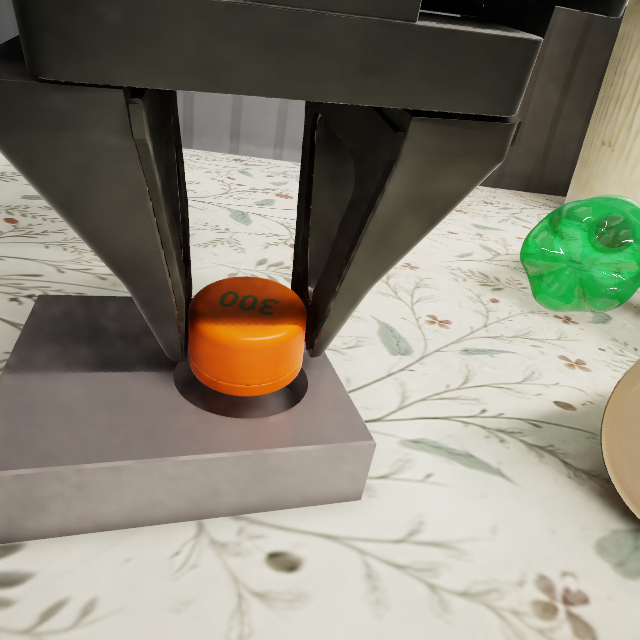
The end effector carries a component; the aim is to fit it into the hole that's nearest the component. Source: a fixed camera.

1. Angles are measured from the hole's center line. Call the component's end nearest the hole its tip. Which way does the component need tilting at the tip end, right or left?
Left

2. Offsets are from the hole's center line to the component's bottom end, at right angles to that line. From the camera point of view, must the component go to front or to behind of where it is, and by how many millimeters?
To front, 1.9 mm

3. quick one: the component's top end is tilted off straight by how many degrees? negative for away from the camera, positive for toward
+9°

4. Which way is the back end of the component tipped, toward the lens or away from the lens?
Toward the lens
